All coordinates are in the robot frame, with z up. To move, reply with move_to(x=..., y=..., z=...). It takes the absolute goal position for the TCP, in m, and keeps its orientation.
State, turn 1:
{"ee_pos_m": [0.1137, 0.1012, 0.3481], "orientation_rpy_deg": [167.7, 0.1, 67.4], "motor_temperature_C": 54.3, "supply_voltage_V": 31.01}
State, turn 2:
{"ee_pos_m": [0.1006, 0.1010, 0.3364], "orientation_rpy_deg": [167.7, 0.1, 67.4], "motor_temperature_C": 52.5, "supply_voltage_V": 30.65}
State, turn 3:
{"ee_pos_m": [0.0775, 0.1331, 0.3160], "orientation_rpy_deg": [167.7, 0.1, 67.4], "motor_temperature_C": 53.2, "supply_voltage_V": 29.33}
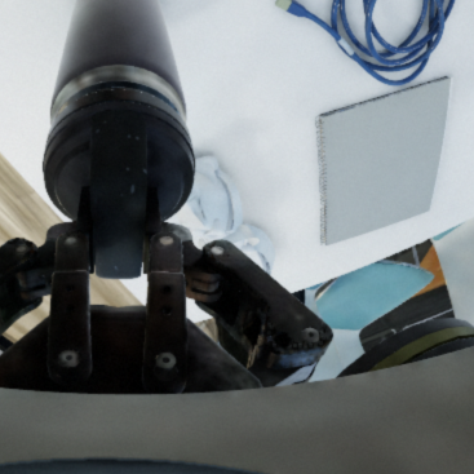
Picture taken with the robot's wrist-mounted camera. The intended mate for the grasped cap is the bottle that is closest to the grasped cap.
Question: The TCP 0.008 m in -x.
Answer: move_to(x=0.0695, y=0.1331, z=0.3160)
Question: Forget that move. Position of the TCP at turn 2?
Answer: [0.1006, 0.1010, 0.3364]
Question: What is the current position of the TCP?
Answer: [0.0775, 0.1331, 0.3160]
